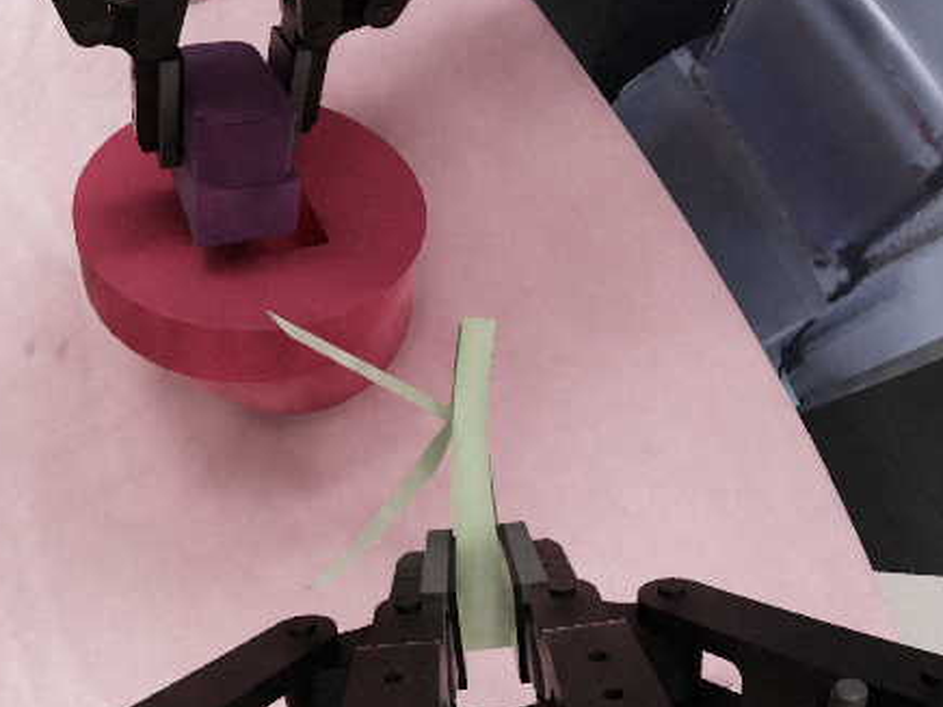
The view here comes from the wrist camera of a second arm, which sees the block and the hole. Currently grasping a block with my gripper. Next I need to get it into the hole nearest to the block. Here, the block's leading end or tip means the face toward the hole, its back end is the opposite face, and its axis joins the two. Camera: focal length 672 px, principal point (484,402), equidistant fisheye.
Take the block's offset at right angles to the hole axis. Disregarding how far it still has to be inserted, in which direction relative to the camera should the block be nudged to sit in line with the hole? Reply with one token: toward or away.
away
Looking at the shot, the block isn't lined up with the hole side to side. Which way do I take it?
Right
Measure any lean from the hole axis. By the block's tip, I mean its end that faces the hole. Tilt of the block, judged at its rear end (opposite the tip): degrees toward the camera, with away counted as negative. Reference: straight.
-5.9°
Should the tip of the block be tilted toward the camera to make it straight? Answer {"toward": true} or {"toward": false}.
{"toward": false}
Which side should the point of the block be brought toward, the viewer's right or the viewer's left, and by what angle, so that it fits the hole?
The viewer's left, 1.6°
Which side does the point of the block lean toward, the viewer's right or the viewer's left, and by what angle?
The viewer's right, 1.6°
